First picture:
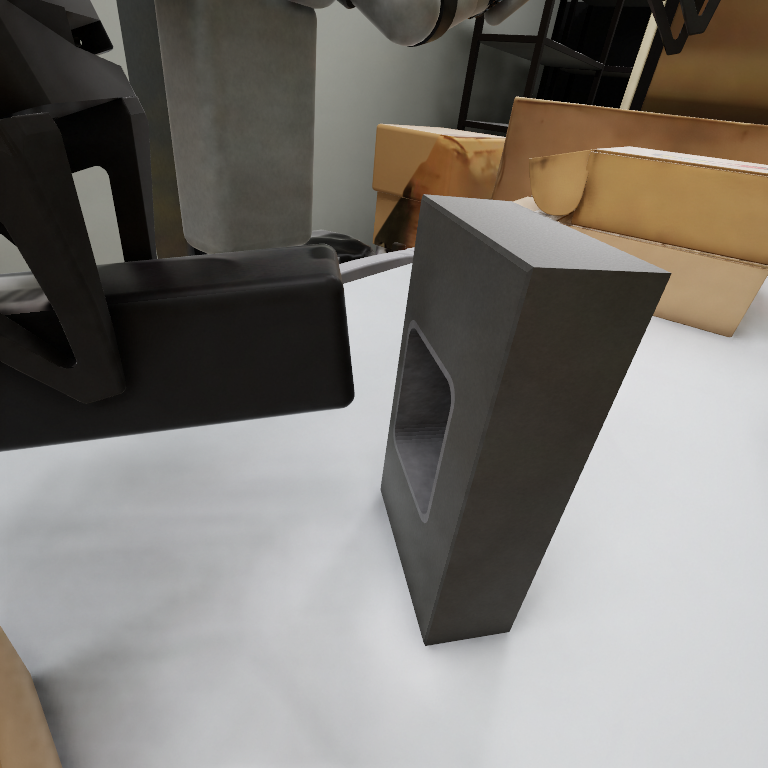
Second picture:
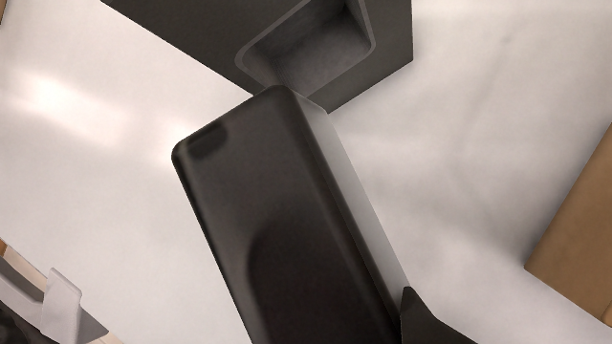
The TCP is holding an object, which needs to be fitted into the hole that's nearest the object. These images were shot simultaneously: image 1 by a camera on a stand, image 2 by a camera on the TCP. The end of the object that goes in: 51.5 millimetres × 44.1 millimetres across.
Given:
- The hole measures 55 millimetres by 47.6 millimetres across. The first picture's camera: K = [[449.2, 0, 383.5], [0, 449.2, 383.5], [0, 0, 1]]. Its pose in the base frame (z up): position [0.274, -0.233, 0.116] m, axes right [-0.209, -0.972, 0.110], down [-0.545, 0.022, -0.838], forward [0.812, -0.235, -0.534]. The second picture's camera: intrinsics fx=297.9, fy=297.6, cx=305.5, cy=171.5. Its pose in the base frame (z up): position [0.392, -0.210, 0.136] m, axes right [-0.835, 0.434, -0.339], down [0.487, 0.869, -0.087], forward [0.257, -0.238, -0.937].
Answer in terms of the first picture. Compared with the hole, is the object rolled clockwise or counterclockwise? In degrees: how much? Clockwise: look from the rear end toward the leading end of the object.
0 degrees
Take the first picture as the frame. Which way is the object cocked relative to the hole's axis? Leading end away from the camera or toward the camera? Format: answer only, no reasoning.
Toward
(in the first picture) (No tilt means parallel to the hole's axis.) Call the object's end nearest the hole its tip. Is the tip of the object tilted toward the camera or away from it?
toward
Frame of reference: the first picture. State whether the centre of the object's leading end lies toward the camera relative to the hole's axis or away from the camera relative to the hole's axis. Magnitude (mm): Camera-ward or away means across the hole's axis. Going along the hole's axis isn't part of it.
Away, 12.6 mm
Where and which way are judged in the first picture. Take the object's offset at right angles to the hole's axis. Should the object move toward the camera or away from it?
toward
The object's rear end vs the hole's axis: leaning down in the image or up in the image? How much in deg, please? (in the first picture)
Down, 6 degrees
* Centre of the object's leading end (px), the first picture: (345, 323)
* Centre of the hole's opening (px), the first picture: (417, 419)
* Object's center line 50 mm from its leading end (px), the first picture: (208, 338)
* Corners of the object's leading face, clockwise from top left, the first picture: (335, 244), (343, 280), (356, 407), (347, 354)
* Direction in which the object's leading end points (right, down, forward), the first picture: [0.99, -0.12, 0.10]
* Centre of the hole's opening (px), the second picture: (314, 53)
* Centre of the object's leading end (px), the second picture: (254, 122)
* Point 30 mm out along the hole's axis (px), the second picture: (347, 111)
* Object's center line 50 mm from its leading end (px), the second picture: (314, 250)
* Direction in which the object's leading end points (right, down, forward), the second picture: [-0.43, -0.90, 0.07]
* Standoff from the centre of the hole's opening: 23.6 mm
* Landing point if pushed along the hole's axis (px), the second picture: (229, 70)
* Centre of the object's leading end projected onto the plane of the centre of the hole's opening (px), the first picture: (406, 323)
